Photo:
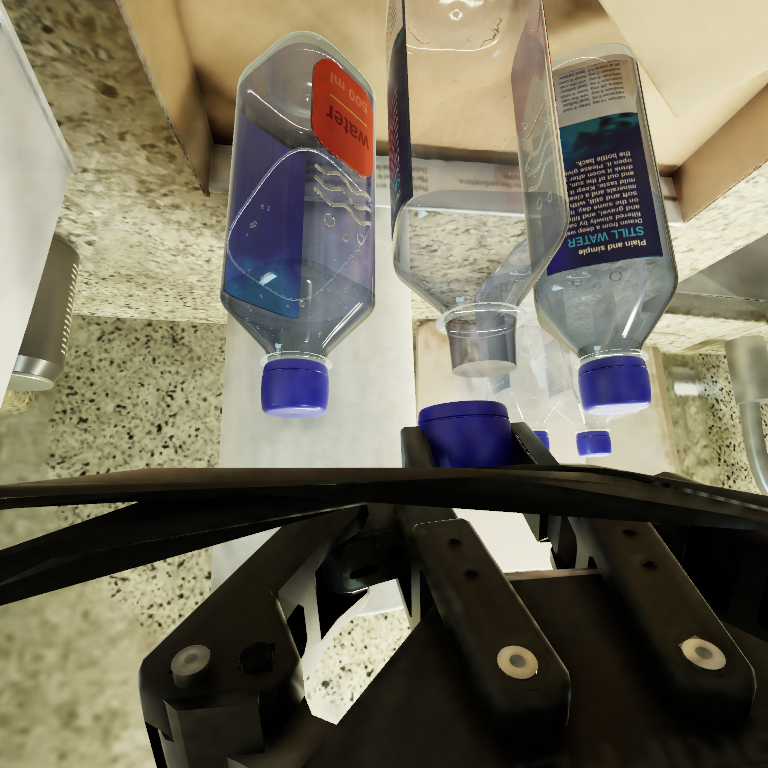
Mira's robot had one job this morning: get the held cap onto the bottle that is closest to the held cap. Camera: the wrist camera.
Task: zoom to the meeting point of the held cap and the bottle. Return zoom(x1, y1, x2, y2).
zoom(360, 300, 580, 520)
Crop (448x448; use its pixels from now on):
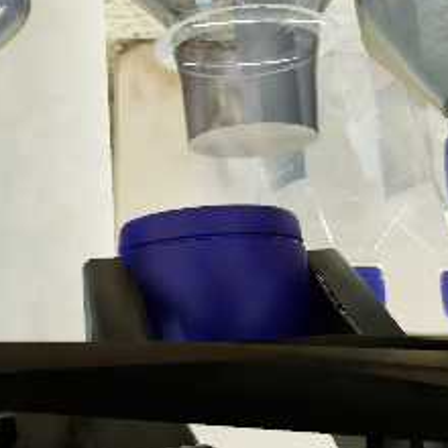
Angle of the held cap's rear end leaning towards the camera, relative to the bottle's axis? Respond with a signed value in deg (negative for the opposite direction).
-1
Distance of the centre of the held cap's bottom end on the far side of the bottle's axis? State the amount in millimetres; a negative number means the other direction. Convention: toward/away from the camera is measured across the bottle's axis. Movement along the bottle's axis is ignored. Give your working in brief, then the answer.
Leading end at x=207, y=222, bottle at x=252, y=142
Gap along the axis ≈ 16.5 mm
Pushed straight on, it lands at x=201, y=126
Its miss has a component of 19.9 px nearer to the camera
Scale that way ≈ 1.59 px/mm
Offset = 19.9 / 1.59 = 12.5 mm
=> -12.5
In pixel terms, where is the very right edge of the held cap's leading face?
x=298, y=214
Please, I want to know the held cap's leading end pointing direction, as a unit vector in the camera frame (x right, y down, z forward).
[-0.05, -0.97, 0.24]
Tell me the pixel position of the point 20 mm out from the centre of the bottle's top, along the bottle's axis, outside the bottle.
x=260, y=252
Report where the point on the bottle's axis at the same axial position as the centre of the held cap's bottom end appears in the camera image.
x=259, y=233
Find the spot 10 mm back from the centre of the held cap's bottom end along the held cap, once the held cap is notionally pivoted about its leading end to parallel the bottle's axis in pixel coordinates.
x=211, y=282
